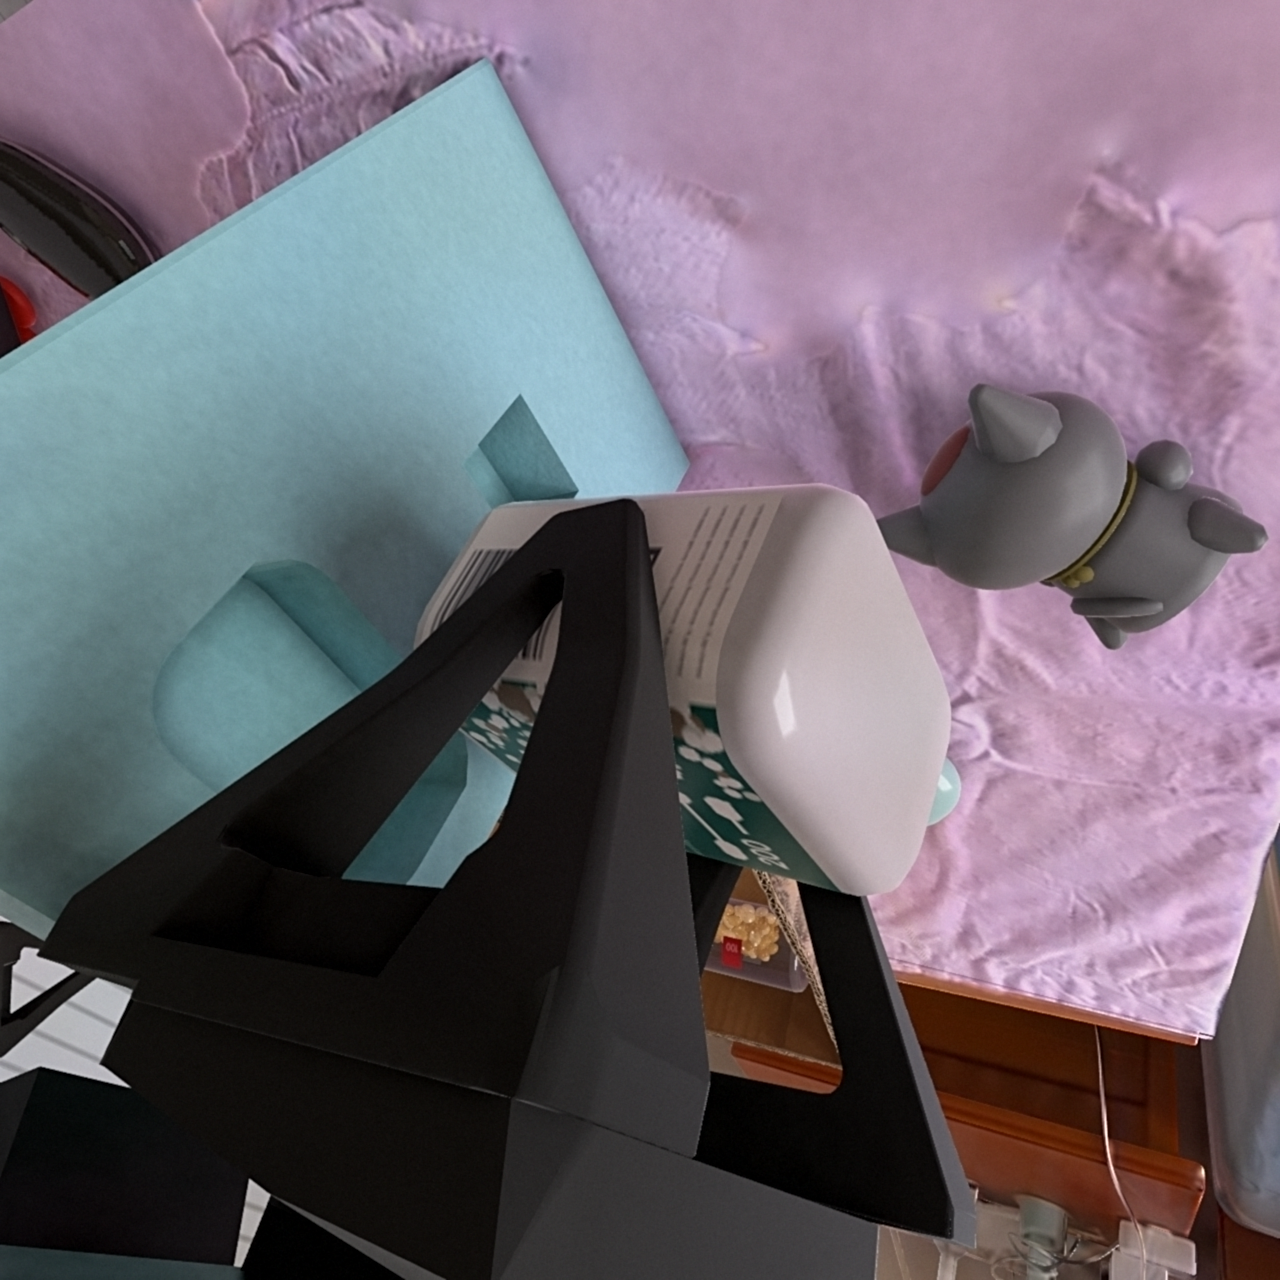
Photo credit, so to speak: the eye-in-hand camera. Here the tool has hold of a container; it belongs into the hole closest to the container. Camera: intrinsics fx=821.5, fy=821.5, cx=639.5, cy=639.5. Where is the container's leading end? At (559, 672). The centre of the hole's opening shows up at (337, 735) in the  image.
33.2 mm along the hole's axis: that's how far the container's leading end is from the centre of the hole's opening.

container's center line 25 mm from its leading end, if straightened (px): (673, 666)
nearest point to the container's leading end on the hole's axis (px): (465, 736)
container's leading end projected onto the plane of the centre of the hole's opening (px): (436, 679)

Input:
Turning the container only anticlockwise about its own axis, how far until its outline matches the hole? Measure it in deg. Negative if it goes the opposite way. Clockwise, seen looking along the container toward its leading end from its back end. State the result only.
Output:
-9

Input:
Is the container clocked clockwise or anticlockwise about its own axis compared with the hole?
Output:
anticlockwise

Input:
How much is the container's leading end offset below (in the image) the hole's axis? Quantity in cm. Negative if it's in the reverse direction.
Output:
-1.0

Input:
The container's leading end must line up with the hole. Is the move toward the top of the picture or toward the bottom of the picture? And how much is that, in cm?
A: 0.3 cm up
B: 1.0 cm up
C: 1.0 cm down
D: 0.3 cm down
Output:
C

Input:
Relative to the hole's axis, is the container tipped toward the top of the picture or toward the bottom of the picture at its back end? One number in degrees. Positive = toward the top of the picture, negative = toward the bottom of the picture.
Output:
-7

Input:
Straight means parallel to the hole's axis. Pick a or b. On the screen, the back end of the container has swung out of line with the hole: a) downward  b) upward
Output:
a

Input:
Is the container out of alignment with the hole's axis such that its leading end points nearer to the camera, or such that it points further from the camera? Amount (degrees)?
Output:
4° further

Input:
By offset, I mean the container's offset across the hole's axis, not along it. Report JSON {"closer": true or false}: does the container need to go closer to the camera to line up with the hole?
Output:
{"closer": true}
